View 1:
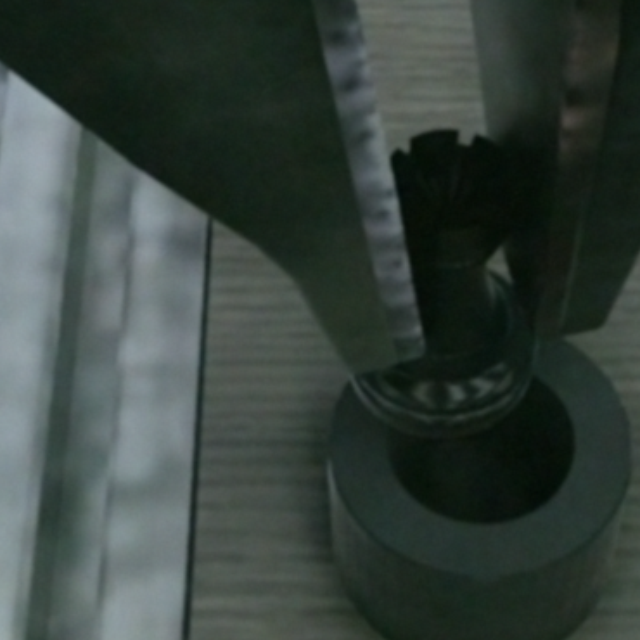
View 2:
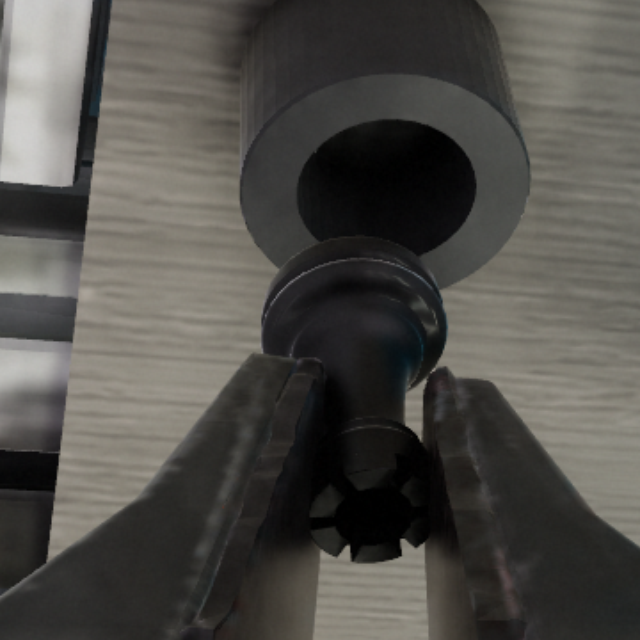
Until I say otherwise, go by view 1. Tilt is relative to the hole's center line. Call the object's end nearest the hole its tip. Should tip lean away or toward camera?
away
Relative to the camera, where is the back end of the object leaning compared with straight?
Away from the camera
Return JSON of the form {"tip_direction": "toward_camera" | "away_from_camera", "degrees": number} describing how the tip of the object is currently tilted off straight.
{"tip_direction": "toward_camera", "degrees": 2}
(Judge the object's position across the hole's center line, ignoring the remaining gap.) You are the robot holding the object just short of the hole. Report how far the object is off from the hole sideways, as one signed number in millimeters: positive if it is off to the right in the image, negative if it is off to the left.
-4 mm
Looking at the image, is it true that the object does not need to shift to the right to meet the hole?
No
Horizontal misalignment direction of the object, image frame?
left
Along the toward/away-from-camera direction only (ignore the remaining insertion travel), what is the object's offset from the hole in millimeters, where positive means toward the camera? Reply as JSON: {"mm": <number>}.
{"mm": 2}
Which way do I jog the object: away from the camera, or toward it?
away
